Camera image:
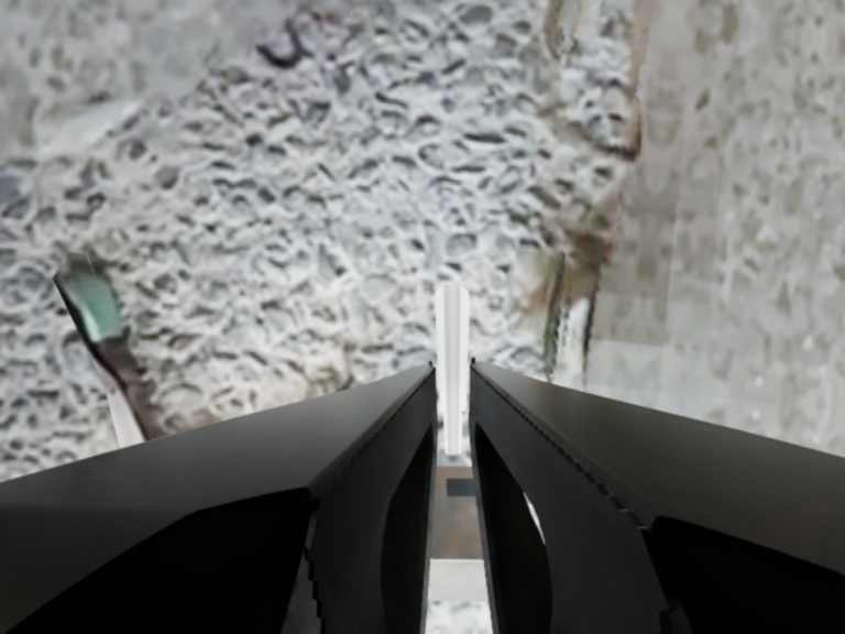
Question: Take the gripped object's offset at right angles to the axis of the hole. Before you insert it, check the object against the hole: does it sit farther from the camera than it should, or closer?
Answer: Farther
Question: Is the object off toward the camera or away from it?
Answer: away
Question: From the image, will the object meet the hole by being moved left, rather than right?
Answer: No
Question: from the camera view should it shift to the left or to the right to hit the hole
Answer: to the right
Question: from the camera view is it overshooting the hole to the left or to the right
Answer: to the left
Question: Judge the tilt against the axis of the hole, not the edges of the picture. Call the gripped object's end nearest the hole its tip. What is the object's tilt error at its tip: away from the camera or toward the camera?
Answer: The tip is off by 3° away from the camera.
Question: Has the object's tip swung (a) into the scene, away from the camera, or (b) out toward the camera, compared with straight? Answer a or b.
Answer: a
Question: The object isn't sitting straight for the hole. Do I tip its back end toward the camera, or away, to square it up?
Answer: Away
